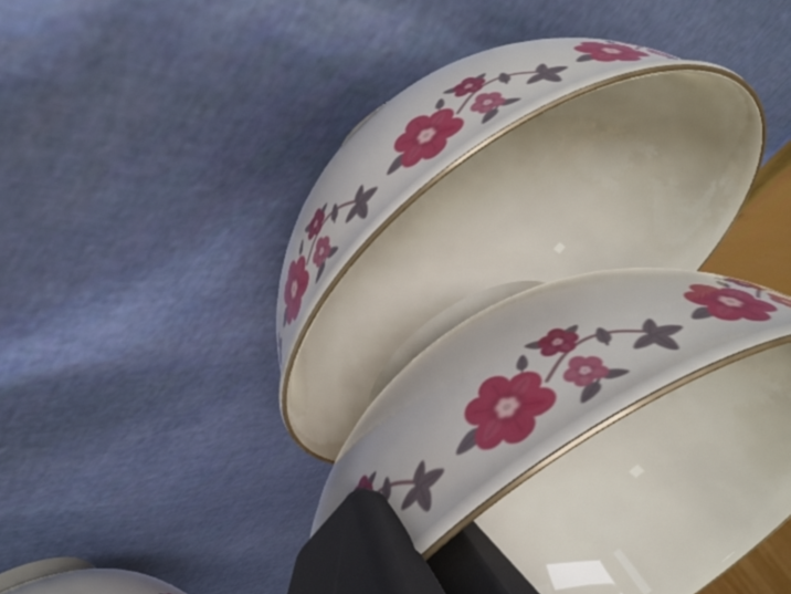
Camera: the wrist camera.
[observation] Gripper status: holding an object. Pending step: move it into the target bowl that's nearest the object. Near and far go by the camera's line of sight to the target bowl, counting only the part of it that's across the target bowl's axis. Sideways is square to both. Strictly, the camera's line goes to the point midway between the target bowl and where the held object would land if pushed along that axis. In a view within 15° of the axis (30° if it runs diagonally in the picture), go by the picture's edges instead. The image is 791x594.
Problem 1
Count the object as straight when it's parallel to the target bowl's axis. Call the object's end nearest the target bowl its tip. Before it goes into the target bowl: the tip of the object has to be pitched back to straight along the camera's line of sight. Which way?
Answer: Toward the lens
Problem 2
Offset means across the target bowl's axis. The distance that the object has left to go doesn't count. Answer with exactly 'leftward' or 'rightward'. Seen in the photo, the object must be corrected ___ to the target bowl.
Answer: rightward
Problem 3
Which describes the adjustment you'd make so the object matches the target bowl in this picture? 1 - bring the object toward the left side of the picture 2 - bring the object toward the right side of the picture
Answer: 2
